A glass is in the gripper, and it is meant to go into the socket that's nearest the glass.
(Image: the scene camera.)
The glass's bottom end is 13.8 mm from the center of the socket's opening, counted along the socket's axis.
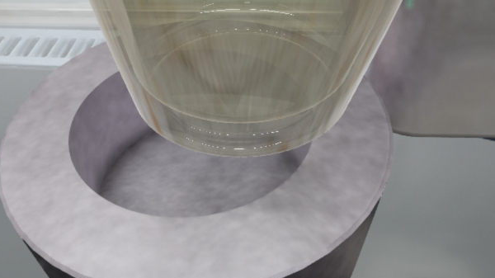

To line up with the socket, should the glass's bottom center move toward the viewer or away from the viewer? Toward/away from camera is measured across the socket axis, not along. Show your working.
Bottom at (239, 84), socket at (189, 118)
Gap along the axis ≈ 13.8 mm
Pushed straight in, it lands at (239, 124)
Its miss has a component of 10.0 px toward the viewer
Scale that way ≈ 2.36 px/mm
Offset = 10.0 / 2.36 = 4.2 mm
So: Away
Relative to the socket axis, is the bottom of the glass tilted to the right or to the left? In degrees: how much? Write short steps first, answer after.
Bottom at (239, 84)
10 mm back along its center line: (239, 50)
If it were straight, that would be at (238, 50)
The difference has a component of 1.1 px to the right
At about 4.19 px/mm, that's 1.1 / 4.19 = 0.3 mm
Its top leans asin(0.3 / 10) = 2° that way, so its bottom points to the left
So: Left, 2°
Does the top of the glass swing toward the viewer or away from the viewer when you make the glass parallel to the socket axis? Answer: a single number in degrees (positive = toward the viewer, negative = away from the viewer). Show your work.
If it were straight, the glass would be seen about 53° from end-on
It's seen about 54° from end-on
Its top leans 54 - 53 = 1° away from the viewer, so its bottom points toward the viewer
So: +1
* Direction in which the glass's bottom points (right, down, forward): [0.06, 0.66, 0.75]
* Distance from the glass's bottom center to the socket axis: 14.8 mm
